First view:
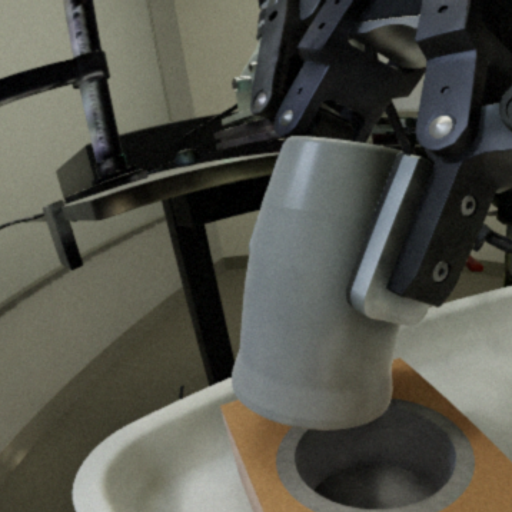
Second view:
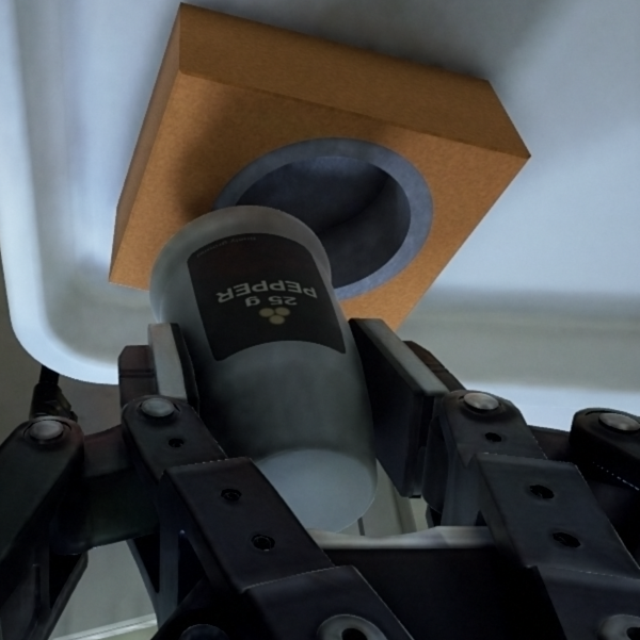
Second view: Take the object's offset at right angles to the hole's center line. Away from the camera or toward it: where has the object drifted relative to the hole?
Away from it

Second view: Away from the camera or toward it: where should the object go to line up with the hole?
Toward it

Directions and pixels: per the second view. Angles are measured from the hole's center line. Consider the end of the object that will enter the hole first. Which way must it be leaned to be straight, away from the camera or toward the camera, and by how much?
Toward the camera, 9°

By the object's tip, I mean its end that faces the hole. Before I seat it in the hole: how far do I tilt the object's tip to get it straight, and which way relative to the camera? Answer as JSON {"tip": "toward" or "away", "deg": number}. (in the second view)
{"tip": "toward", "deg": 9}

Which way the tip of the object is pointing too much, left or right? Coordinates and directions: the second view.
It points too much to the left.

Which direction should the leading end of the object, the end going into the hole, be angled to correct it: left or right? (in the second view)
right

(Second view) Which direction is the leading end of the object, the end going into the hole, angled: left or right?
left

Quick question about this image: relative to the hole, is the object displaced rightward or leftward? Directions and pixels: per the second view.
It's displaced leftward.

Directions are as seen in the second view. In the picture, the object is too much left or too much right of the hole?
Too much left
